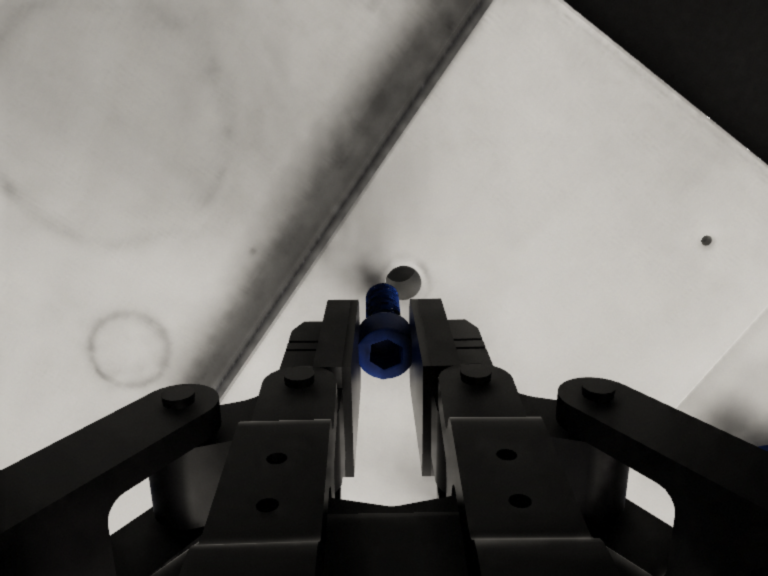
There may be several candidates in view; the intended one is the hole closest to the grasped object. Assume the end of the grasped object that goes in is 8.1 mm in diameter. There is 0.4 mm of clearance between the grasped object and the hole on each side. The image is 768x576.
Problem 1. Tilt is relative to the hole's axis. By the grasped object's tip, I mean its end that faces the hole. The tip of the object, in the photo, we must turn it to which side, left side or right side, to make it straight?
left
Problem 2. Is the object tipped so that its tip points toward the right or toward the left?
Its tip points toward the right.
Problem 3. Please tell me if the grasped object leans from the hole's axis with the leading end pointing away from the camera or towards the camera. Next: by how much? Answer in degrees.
6° towards
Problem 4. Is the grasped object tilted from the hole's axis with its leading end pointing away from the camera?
No
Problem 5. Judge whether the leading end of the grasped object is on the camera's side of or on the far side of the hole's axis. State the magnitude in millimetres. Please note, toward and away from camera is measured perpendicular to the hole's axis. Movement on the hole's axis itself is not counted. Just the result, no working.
1.2 mm to the far side
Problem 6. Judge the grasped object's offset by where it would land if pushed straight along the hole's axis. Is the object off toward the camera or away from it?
away
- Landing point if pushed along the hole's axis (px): [381, 291]
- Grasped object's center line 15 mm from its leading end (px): [383, 325]
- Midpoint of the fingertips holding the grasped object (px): [385, 353]
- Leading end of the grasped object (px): [382, 296]
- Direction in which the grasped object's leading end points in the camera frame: [-0.03, -0.43, 0.90]
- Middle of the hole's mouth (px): [403, 283]
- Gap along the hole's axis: 4.1 mm
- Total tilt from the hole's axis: 7°
